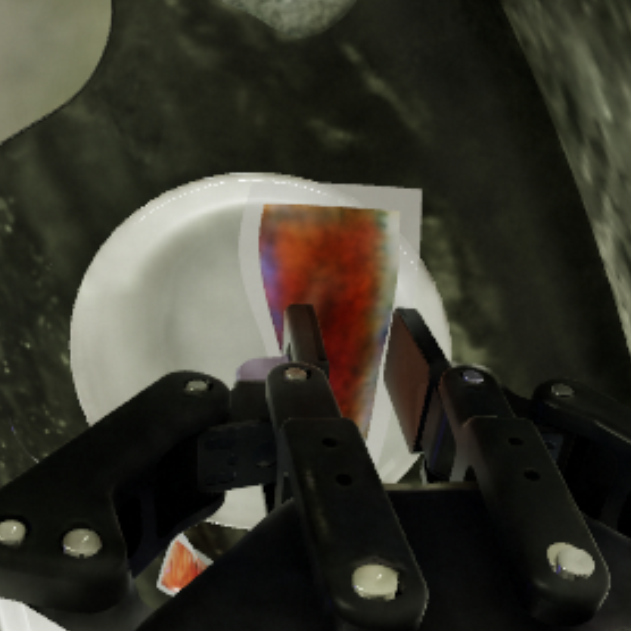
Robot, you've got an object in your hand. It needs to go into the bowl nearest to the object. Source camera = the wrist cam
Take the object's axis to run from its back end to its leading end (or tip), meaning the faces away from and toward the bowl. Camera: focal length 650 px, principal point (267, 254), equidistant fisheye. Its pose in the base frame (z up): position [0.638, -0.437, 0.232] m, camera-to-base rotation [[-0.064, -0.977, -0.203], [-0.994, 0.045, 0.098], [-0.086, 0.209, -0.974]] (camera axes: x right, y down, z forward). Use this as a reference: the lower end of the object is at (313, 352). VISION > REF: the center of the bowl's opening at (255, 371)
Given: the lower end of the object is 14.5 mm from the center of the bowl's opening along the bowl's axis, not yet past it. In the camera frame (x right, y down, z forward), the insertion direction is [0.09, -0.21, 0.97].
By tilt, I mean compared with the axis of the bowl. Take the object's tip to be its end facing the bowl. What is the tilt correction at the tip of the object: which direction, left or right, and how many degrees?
Right, 7°
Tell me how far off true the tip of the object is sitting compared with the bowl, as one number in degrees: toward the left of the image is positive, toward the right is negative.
7°
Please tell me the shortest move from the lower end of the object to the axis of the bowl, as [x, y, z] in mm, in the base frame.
[-10.8, 18.1, 0.0]
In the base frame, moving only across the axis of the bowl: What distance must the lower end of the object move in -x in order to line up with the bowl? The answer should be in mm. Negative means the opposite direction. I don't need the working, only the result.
10.8
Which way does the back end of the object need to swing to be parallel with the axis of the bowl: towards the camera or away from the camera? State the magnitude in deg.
2° towards
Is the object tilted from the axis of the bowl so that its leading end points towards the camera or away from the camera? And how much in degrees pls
2° towards
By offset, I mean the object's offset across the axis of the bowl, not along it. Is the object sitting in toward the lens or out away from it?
in
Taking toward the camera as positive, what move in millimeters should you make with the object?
-14.5 mm
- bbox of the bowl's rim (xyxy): [77, 181, 443, 524]
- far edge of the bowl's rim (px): (230, 522)
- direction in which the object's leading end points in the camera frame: [-0.03, -0.26, 0.96]
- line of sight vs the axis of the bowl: 23°
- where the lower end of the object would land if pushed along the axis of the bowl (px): (314, 335)
